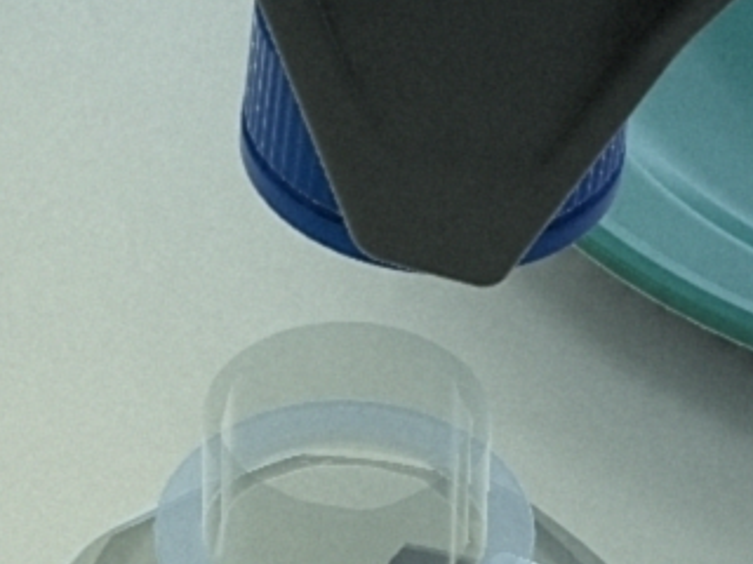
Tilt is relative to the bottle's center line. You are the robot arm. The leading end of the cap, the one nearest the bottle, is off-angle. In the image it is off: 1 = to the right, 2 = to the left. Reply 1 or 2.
2
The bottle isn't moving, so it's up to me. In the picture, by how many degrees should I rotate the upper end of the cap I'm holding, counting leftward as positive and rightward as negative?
3.9°
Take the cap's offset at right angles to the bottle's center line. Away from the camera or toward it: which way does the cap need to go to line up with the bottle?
toward
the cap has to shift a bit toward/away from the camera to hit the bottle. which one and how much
toward, 0.8 mm
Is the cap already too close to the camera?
No
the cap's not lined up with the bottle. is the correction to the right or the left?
to the left
